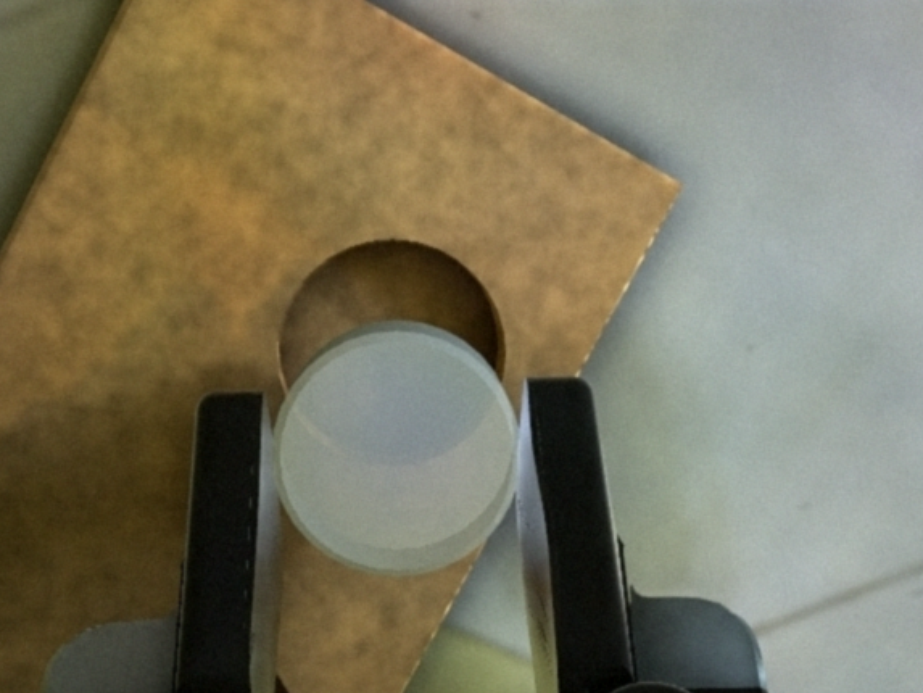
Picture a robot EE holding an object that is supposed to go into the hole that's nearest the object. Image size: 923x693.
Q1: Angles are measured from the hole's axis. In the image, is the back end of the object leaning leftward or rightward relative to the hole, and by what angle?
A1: Leftward, 4°

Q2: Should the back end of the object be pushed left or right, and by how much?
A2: Right, 4°

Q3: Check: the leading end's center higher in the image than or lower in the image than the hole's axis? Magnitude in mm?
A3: 8.3 mm lower

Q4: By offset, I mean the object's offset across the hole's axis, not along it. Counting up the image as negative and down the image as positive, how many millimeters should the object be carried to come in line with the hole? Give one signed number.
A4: -8.3 mm
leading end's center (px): [397, 436]
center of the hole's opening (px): [392, 354]
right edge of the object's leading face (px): [513, 435]
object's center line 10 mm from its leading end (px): [397, 452]
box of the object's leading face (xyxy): [281, 320, 512, 548]
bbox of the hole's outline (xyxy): [278, 240, 504, 465]
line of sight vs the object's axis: 10°
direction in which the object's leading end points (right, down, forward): [-0.06, -0.19, 0.98]

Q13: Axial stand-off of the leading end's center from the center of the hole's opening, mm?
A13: Unclear when looking along the axis: roughly 0 to 13 mm. A side view would help.
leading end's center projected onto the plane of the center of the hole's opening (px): [393, 422]
